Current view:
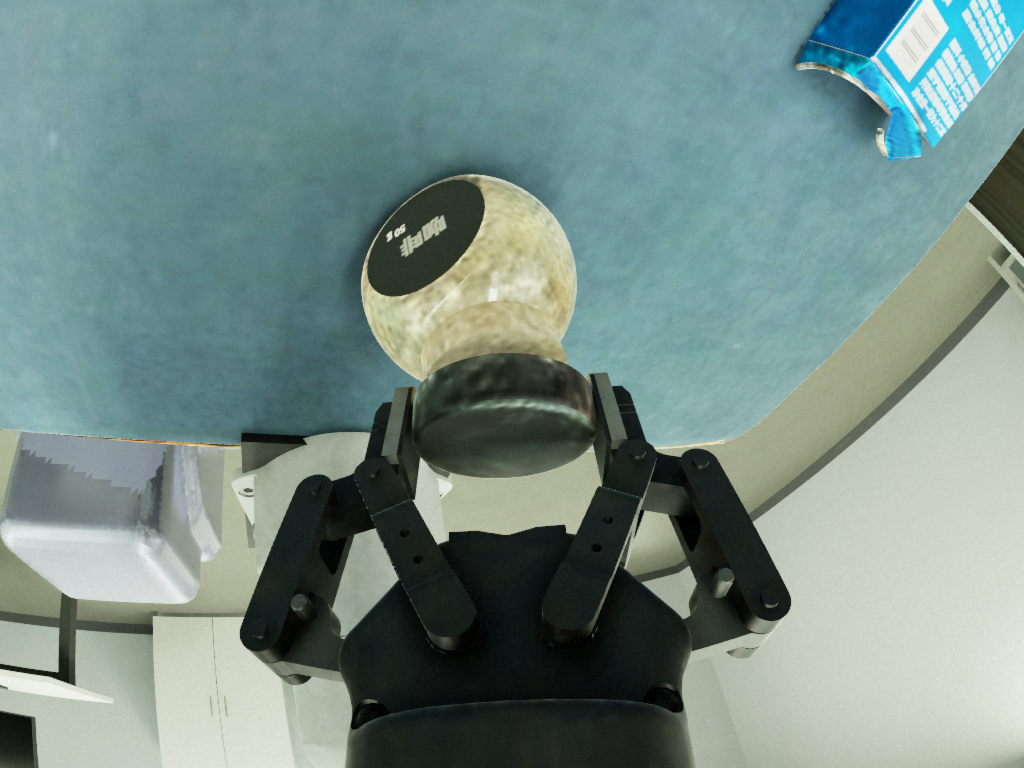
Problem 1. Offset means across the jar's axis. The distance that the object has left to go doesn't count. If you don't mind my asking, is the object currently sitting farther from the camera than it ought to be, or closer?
farther

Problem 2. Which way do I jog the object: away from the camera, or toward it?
toward

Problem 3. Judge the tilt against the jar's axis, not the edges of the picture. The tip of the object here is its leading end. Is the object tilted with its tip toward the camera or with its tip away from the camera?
It's tilted 3° with its tip toward the camera.

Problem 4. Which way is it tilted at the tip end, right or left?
right

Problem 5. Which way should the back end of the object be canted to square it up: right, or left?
It should be canted right.

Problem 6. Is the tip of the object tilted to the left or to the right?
The tip is tilted to the right.
